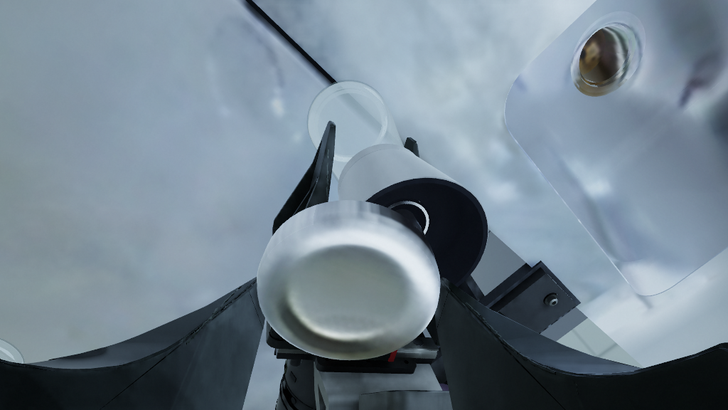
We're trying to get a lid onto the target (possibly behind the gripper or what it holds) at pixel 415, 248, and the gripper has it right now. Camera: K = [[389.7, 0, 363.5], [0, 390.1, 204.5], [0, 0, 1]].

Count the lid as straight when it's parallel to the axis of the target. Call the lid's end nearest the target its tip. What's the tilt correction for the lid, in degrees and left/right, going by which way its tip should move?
10° left
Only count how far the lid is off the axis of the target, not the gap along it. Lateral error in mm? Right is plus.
-27.5 mm
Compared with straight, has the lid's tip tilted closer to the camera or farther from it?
Farther from the camera.
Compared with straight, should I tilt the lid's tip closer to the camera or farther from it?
Closer to the camera.
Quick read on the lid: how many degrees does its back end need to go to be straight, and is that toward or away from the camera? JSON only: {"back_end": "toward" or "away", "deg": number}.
{"back_end": "away", "deg": 3}
